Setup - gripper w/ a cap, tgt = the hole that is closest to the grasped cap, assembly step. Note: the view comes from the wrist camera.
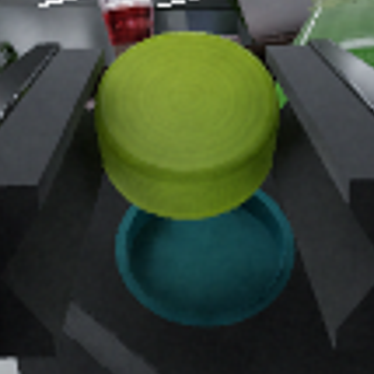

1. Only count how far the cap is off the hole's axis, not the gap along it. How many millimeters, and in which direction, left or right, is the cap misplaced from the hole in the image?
4 mm, left

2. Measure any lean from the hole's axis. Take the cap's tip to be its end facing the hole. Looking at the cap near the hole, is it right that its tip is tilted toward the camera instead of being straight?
No

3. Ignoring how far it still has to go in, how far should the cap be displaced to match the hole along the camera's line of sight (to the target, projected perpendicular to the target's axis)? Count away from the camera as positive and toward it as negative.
-2 mm

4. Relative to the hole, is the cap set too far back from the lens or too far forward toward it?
Too far back from the lens, 2 mm.
